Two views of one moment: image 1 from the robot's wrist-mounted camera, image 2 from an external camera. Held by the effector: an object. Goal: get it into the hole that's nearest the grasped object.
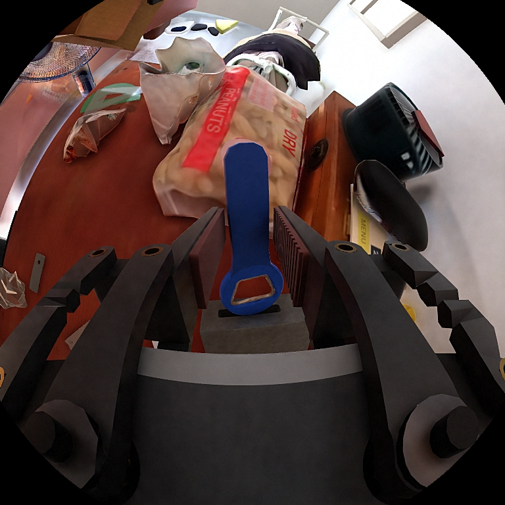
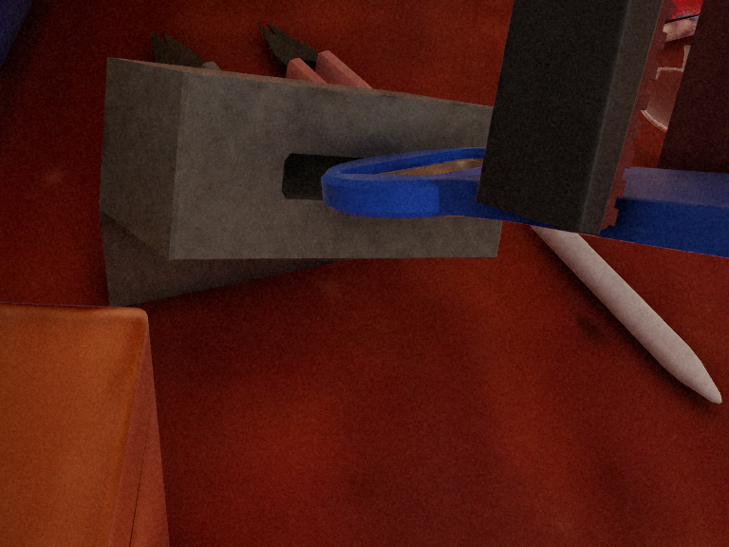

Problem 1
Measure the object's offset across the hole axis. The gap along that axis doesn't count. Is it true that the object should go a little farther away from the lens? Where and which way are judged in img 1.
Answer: Yes
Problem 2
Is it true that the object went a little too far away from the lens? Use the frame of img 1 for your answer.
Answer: No
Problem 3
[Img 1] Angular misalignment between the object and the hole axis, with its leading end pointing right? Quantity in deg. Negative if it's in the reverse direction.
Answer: 1
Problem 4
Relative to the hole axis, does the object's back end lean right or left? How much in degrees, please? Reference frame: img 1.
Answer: 1° left
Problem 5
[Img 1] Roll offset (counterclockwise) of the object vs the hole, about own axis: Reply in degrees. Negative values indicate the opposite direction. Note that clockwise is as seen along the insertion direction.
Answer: 11
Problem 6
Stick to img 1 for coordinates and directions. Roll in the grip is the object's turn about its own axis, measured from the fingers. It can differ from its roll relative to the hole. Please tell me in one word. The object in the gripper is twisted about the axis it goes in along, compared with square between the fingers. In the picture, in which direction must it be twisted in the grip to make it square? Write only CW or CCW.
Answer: CW
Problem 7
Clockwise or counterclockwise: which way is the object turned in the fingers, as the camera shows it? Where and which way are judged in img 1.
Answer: counterclockwise
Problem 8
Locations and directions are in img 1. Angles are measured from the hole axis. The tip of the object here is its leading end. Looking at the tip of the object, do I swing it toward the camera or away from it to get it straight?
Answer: Toward
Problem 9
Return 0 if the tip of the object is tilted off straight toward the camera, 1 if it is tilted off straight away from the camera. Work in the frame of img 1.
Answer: 1
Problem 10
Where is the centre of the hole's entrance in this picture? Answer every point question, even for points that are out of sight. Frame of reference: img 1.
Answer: (249, 311)
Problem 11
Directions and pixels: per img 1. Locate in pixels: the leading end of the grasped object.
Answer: (253, 311)
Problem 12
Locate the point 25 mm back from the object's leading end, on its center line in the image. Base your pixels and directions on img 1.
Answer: (252, 288)
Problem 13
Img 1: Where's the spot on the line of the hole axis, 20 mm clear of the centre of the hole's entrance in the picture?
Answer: (248, 291)
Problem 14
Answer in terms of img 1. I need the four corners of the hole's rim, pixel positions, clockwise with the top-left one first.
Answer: (218, 309), (278, 304), (281, 311), (217, 317)
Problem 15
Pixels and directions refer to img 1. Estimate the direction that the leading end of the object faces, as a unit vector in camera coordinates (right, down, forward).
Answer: [0.04, 0.86, 0.50]
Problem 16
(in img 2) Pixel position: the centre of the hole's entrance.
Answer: (382, 181)
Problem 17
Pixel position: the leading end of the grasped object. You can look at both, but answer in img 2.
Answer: (373, 171)
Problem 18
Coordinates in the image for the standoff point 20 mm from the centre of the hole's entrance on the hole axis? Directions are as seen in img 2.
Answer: (431, 196)
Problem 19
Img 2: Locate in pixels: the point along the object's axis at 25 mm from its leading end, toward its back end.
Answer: (440, 179)
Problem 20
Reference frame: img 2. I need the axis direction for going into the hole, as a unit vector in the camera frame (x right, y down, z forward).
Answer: [-0.52, -0.26, 0.82]
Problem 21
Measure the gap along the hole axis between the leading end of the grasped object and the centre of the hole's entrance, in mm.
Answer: 1
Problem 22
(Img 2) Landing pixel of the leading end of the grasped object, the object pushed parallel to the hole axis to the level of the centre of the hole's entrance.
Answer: (371, 170)
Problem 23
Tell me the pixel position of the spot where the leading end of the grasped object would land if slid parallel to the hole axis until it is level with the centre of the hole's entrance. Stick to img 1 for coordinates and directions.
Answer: (253, 312)
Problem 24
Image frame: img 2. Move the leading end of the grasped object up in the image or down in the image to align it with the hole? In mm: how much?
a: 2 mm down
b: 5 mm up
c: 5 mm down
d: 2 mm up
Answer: a
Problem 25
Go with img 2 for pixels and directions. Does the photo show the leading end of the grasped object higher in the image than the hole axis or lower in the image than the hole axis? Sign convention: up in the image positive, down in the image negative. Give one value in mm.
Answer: 2
